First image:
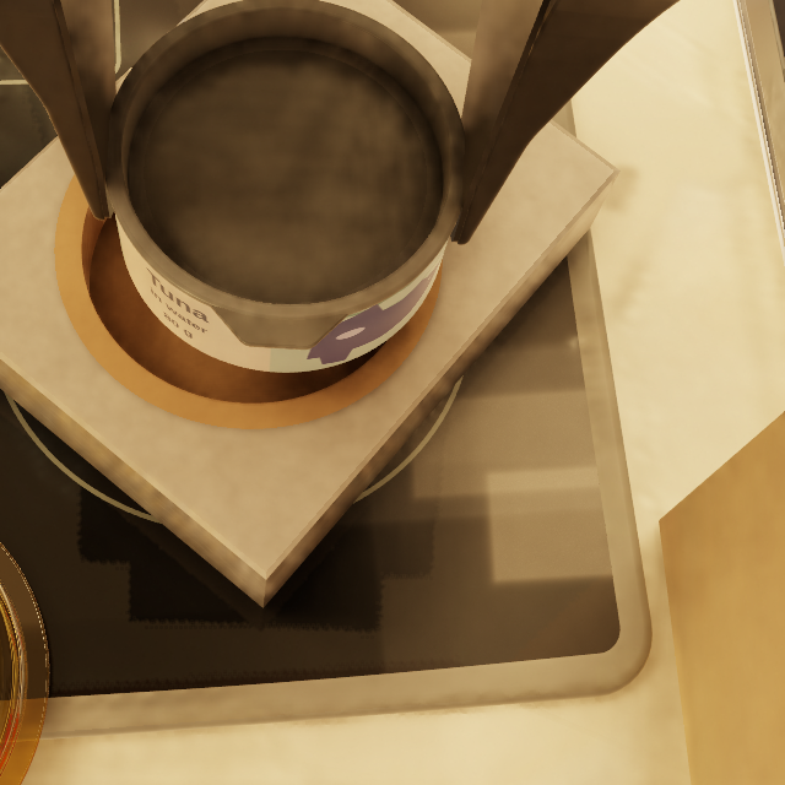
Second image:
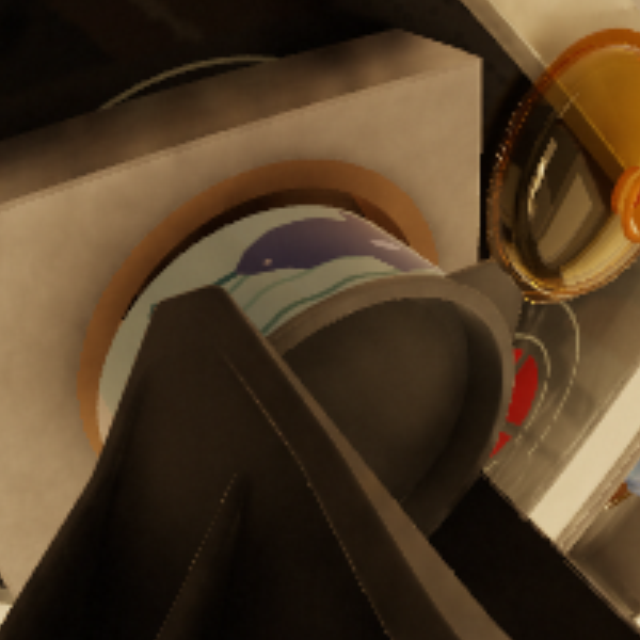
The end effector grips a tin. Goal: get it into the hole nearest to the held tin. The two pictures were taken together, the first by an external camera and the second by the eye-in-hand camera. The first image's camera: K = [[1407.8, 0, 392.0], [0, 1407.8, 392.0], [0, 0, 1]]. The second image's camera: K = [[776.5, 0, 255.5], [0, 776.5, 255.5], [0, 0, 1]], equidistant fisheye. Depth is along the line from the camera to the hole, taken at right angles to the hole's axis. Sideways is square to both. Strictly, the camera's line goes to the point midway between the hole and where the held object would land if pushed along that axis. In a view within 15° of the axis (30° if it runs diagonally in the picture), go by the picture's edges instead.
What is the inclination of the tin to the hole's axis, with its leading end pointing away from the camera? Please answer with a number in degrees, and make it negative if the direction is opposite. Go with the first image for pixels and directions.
1.1
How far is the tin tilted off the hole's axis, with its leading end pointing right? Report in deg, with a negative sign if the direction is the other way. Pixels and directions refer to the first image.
0.3
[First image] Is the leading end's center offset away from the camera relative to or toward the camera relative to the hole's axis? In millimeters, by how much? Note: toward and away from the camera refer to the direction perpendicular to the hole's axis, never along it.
Away, 2.1 mm
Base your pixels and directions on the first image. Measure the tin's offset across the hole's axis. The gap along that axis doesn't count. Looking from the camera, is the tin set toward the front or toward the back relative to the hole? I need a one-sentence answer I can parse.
It is set toward the back.
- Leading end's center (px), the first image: (283,220)
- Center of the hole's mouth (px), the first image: (251,246)
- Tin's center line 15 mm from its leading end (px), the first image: (286,185)
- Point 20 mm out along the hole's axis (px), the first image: (252,200)
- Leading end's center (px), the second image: (270,373)
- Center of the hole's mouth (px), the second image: (276,353)
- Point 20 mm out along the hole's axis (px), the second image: (330,413)
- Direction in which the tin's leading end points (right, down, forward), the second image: [-0.47, -0.42, 0.78]
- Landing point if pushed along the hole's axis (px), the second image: (249,349)
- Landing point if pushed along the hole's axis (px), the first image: (282,238)
